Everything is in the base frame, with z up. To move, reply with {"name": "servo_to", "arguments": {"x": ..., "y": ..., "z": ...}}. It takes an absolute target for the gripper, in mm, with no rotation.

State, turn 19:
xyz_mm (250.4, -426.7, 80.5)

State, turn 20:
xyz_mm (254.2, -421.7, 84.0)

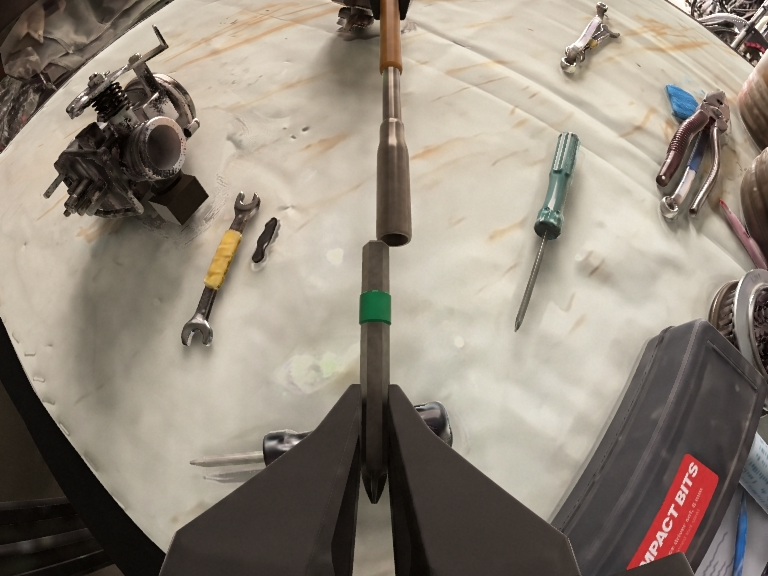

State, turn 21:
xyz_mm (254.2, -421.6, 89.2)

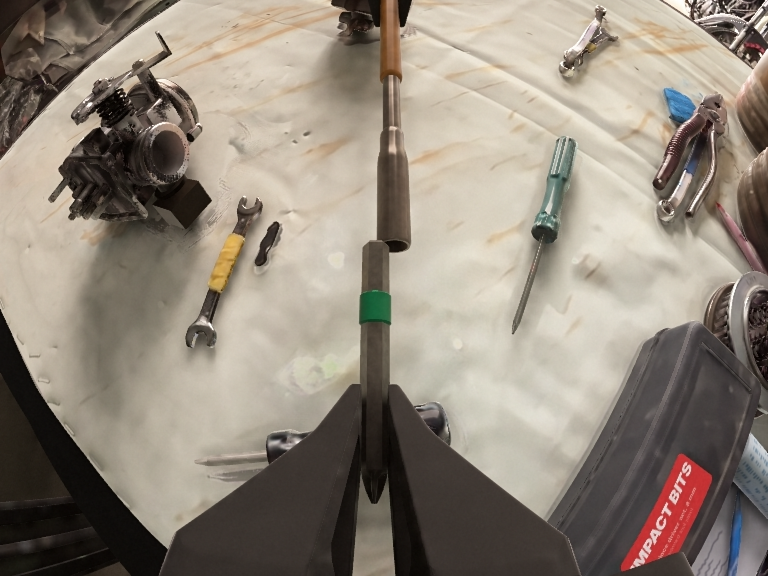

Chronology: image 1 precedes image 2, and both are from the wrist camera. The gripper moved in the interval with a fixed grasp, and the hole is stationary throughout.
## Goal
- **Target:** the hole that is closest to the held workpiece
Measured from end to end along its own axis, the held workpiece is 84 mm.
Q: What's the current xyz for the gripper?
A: (254.2, -421.6, 89.2)

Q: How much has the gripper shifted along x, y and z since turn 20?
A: (0.0, 0.1, 5.2)

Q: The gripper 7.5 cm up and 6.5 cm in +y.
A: {"name": "servo_to", "arguments": {"x": 254.2, "y": -356.6, "z": 164.2}}
